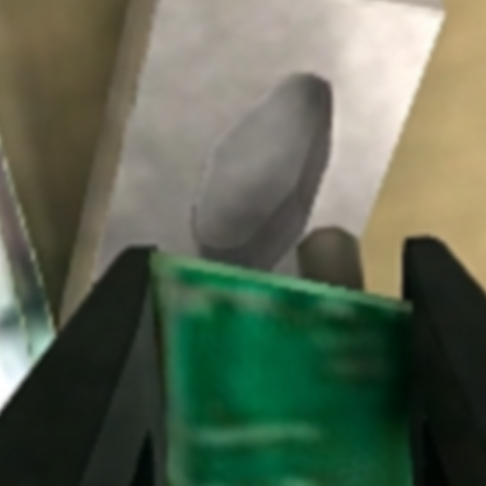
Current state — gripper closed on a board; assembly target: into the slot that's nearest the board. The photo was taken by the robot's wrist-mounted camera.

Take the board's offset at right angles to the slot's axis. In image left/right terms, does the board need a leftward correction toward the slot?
Yes
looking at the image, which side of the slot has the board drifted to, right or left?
right
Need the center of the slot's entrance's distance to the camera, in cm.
12.8 cm
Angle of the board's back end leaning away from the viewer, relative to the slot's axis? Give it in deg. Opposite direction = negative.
-0.7
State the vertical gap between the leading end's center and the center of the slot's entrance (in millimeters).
13.8
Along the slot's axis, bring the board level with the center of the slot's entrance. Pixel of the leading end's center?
(269, 228)
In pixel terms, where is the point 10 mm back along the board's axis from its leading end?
(292, 421)
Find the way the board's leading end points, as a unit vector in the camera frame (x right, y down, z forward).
[-0.08, -0.50, 0.86]
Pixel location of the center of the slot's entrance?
(258, 191)
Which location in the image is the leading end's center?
(282, 332)
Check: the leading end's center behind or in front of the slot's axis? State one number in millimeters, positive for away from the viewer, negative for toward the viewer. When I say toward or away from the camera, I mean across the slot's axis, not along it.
5.2
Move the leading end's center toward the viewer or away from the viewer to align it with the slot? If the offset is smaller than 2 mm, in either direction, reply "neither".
toward
